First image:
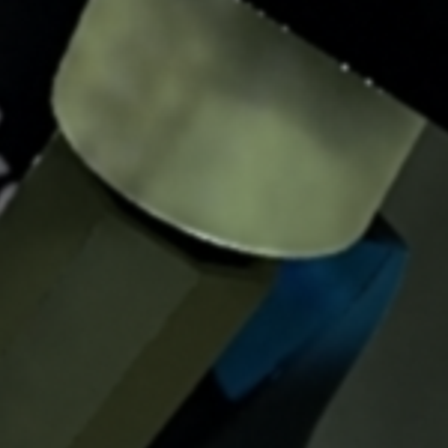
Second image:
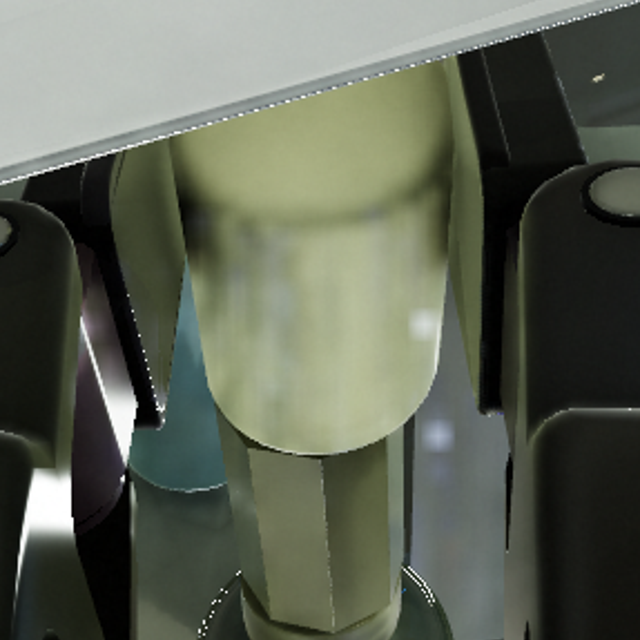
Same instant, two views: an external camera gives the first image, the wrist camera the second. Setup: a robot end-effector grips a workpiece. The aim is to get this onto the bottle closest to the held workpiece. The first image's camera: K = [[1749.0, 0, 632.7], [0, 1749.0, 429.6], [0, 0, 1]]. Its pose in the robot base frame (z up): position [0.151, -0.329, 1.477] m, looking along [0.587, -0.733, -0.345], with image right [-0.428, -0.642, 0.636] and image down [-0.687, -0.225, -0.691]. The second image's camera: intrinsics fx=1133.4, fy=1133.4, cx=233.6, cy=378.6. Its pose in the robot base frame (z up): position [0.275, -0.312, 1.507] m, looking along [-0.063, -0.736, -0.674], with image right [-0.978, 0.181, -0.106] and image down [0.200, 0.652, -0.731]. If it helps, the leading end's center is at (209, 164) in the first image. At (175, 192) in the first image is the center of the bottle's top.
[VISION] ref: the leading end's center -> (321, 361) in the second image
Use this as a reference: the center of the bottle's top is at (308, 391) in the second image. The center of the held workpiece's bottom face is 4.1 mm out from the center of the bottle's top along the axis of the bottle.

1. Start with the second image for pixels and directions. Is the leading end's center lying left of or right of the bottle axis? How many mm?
right, 1.7 mm

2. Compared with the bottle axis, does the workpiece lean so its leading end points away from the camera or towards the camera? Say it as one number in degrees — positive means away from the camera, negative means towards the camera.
11

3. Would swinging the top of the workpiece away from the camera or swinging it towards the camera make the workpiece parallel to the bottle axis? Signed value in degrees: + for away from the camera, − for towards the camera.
11

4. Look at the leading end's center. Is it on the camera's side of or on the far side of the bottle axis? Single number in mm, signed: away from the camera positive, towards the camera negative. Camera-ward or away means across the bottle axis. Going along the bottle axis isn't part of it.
0.1
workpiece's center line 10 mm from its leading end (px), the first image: (260, 54)
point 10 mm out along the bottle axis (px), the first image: (247, 94)
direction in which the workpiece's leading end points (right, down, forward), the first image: [-0.49, 0.75, 0.45]
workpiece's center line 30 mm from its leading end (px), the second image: (305, 154)
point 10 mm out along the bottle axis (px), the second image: (302, 322)
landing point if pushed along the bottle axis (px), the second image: (323, 389)
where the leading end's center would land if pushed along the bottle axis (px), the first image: (180, 204)
